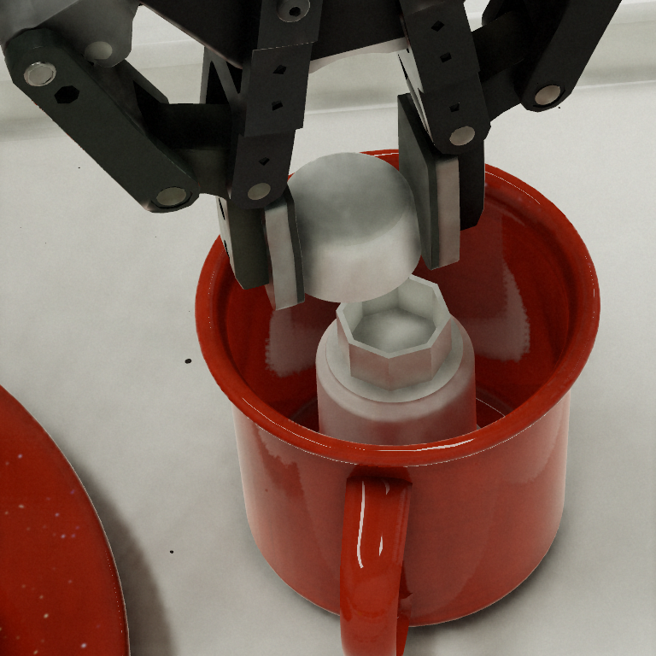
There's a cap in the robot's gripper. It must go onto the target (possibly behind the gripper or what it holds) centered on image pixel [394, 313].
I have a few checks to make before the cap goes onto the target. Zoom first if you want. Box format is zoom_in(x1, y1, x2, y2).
zoom_in(240, 180, 540, 480)
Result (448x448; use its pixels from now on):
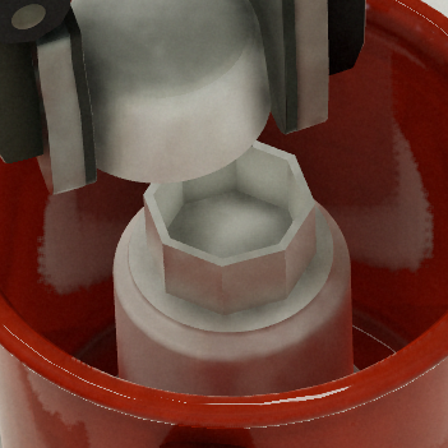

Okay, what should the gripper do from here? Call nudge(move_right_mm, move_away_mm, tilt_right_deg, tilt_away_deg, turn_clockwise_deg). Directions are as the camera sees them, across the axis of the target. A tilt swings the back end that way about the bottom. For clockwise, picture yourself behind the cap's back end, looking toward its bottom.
nudge(9.4, 4.7, 1, 1, 0)

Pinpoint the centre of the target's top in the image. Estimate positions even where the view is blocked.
(230, 199)

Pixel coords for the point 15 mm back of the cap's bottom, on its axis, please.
(157, 31)

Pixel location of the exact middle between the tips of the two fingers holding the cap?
(169, 119)

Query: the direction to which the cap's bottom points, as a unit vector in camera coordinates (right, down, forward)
[0.06, 0.62, 0.79]

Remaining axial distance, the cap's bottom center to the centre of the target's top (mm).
29.9 mm

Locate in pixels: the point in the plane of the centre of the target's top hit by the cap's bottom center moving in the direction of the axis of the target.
(170, 225)

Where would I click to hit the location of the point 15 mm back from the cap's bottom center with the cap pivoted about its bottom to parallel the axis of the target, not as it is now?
(158, 30)
